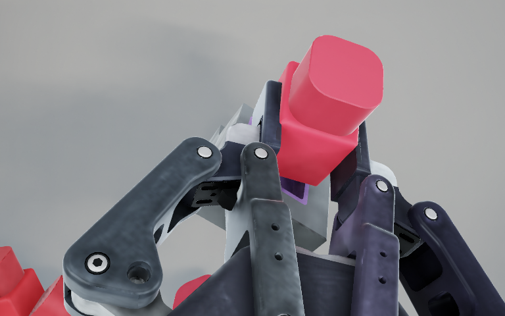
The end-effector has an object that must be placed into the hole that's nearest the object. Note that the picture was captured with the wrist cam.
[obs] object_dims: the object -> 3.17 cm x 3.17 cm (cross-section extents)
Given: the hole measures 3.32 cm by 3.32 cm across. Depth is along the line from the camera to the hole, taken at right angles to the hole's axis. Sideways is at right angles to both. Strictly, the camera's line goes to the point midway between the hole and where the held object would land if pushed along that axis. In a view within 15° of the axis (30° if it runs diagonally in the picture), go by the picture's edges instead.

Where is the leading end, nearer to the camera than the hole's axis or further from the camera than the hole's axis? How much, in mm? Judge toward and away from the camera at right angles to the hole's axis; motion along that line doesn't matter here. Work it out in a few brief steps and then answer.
Leading end at [288, 147], hole at [277, 158]
Gap along the axis ≈ 8.3 mm
Pushed straight in, it lands at [278, 158]
Its miss has a component of 0.8 px further from the camera
Scale that way ≈ 1.21 px/mm
Offset = 0.8 / 1.21 = 0.7 mm
Final answer: 0.7 mm further

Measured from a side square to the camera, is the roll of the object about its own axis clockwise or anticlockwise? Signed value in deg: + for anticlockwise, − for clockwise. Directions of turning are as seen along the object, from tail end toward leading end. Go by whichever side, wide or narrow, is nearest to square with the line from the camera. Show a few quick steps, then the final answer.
Across its leading end, its midline runs from [255, 137] to [320, 156]
Square to the camera, that would run from [261, 126] to [316, 168]
So it's rolled about 25° anticlockwise
Final answer: +25

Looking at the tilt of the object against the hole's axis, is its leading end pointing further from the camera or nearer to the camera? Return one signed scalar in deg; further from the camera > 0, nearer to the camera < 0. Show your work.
If it were straight, the object would be seen about 58° from end-on
It's seen about 36° from end-on
Its tail end leans 58 - 36 = 22° nearer to the camera, so its leading end points further from the camera
Final answer: +22

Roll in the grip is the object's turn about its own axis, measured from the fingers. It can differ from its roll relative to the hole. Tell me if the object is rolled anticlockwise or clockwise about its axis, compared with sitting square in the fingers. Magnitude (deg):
1° clockwise

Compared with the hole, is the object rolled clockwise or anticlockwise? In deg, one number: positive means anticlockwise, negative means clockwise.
+10

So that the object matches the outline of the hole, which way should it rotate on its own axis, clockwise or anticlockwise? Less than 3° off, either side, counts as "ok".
Clockwise

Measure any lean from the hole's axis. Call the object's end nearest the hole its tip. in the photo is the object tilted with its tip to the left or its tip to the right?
right

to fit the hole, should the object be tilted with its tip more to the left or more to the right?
left

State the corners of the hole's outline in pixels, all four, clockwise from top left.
[254, 120], [308, 155], [303, 200], [240, 162]

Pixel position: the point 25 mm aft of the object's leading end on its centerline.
[310, 118]

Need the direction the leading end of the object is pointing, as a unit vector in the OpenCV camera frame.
[-0.29, 0.44, 0.85]

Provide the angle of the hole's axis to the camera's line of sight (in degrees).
56

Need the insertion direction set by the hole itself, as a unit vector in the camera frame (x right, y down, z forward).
[-0.53, 0.61, 0.60]

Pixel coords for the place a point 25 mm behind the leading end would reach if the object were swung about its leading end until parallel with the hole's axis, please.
[322, 110]

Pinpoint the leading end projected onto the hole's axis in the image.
[287, 147]
